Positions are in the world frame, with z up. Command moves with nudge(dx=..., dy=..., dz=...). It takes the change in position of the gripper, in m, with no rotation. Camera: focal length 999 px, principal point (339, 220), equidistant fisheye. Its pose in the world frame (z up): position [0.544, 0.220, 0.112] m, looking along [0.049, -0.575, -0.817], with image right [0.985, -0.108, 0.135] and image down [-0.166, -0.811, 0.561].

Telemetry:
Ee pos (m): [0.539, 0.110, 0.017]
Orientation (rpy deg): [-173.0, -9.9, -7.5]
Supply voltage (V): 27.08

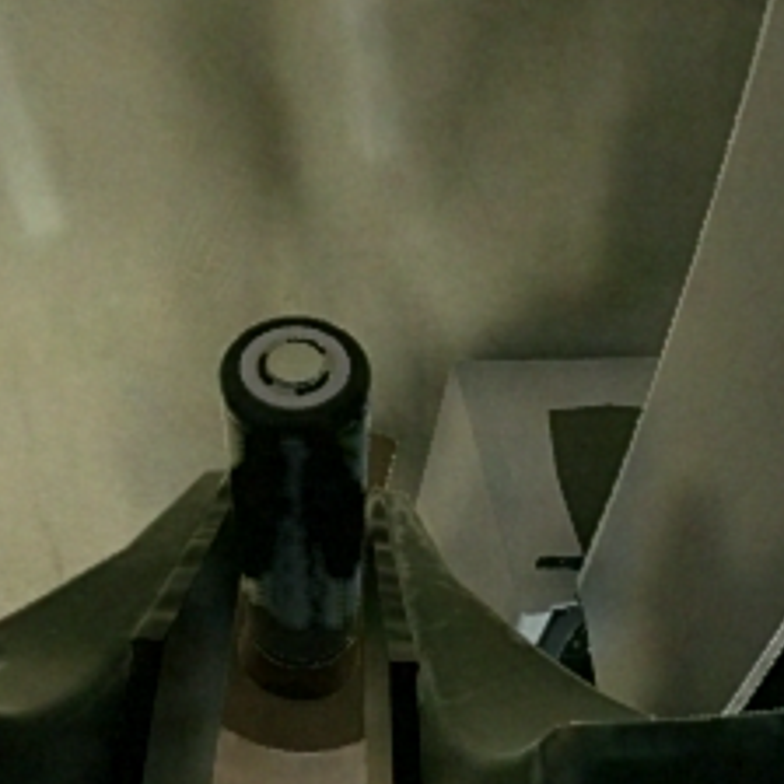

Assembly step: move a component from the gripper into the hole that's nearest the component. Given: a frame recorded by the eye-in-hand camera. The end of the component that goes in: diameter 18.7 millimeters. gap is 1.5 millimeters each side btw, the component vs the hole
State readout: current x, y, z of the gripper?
[0.539, 0.110, 0.017]

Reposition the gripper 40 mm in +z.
nudge(dx=0.000, dy=0.000, dz=0.040)
